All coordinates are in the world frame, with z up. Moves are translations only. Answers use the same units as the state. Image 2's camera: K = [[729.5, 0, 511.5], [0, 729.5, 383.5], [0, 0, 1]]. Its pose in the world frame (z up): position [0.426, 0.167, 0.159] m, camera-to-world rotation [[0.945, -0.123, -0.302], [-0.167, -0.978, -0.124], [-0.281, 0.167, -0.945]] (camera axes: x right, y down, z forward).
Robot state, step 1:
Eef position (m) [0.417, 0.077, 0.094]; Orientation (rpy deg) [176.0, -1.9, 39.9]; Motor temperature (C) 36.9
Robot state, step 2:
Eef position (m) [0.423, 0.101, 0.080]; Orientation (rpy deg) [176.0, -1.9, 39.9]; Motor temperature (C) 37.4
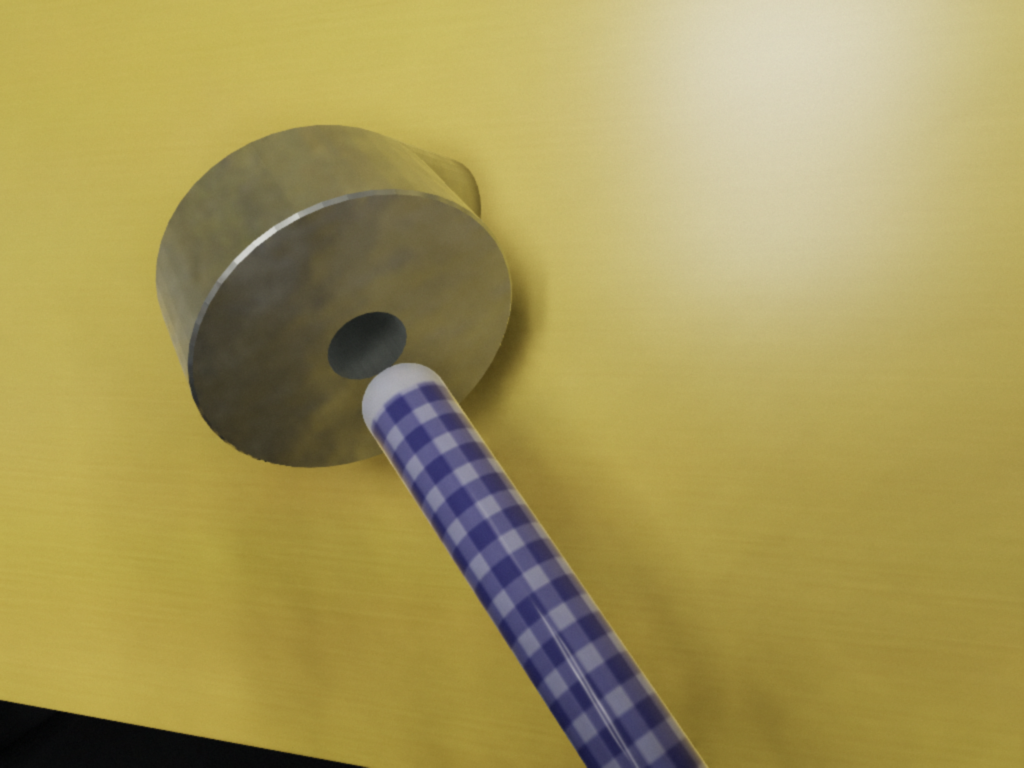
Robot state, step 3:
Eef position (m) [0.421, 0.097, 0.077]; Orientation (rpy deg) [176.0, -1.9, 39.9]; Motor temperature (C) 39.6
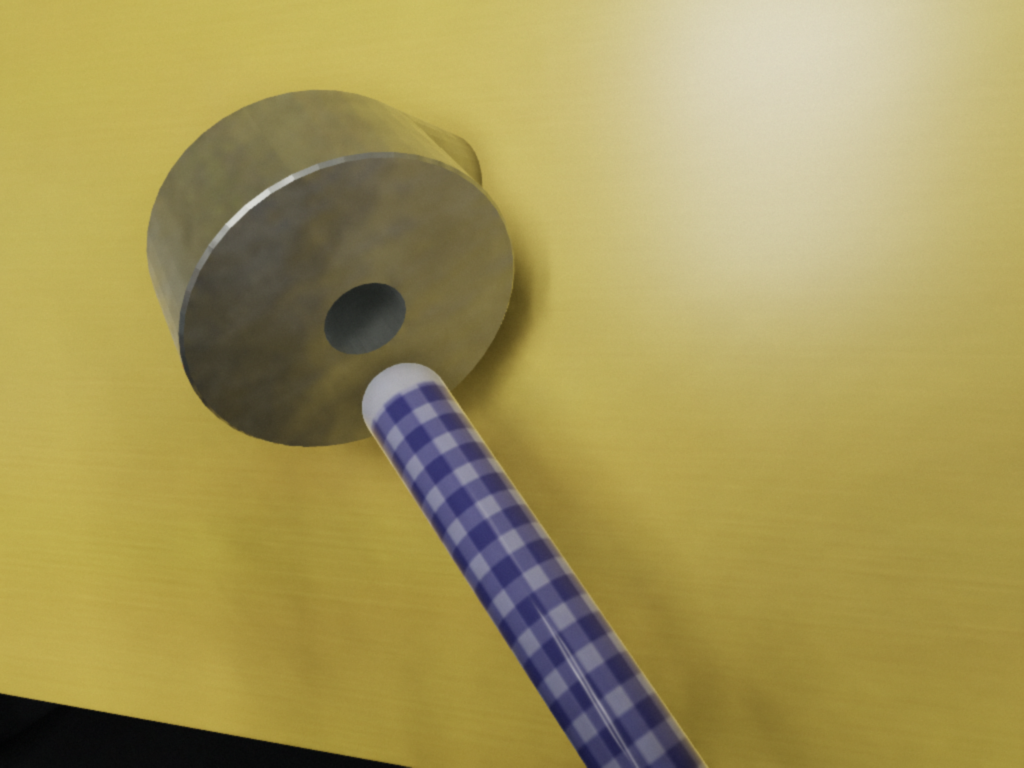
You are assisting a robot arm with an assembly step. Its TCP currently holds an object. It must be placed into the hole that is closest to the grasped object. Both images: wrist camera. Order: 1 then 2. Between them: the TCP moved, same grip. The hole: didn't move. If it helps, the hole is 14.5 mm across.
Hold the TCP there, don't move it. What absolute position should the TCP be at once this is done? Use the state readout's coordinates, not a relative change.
[0.421, 0.097, 0.077]
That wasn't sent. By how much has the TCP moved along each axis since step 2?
[-0.002, -0.004, -0.003]
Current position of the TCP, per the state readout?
[0.421, 0.097, 0.077]
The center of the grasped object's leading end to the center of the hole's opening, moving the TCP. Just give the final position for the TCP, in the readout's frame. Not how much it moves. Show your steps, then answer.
Now at [0.421, 0.097, 0.077]
Move by [-0.005, 0.010, -0.006]
x: 0.421 - 0.005 = 0.416
y: 0.097 + 0.010 = 0.107
z: 0.077 - 0.006 = 0.071
So: [0.416, 0.107, 0.071]
